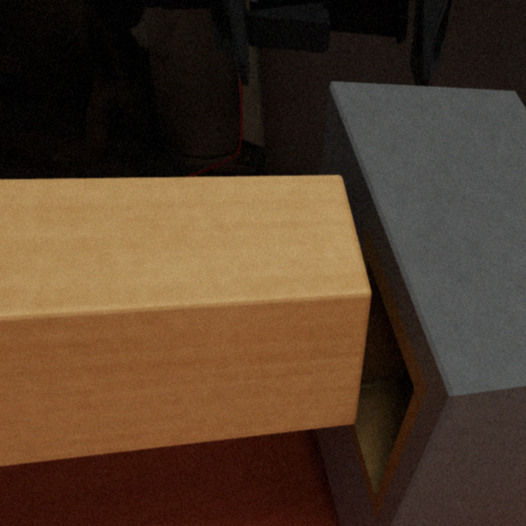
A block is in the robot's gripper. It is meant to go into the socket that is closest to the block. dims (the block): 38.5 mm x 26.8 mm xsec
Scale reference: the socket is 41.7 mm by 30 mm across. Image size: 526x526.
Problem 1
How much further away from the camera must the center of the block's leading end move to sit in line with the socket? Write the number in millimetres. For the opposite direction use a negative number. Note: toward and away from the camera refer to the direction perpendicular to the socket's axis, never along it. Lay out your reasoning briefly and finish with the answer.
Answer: Leading end at [350, 310], socket at [372, 388]
Gap along the axis ≈ 5.0 mm
Pushed straight in, it lands at [375, 308]
Its miss has a component of 12.9 px towards the camera
Scale that way ≈ 1.44 px/mm
Offset = 12.9 / 1.44 = 9.0 mm
Answer: 9.0
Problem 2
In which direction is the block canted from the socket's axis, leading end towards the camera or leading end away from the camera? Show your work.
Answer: Leading end at [350, 310]
50 mm back along its center line: [46, 331]
If it were straight, that would be at [39, 335]
The difference has a component of 6.6 px away from the camera
At about 1.34 px/mm, that's 6.6 / 1.34 = 4.9 mm
Its rear end leans asin(4.9 / 50) = 6° that way, so its leading end points towards the camera
Answer: Towards
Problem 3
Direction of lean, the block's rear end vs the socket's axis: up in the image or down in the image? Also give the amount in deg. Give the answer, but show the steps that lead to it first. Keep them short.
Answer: Leading end at [350, 310]
50 mm back along its center line: [46, 331]
If it were straight, that would be at [39, 335]
The difference has a component of 5.3 px up in the image
At about 6.41 px/mm, that's 5.3 / 6.41 = 0.8 mm
Its rear end leans asin(0.8 / 50) = 1° that way, so its leading end points down in the image
Answer: Up, 1°
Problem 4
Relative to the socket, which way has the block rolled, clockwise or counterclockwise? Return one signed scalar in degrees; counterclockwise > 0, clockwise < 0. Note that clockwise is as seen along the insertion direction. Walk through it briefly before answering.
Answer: Across its leading end, its midline runs from [337, 257] to [363, 369]
Matched to the socket, that would run from [337, 258] to [363, 368]
So it's rolled about 0°
Answer: 0
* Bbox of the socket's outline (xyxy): [342, 259, 414, 497]
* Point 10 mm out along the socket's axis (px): [323, 394]
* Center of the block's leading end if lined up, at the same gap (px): [348, 391]
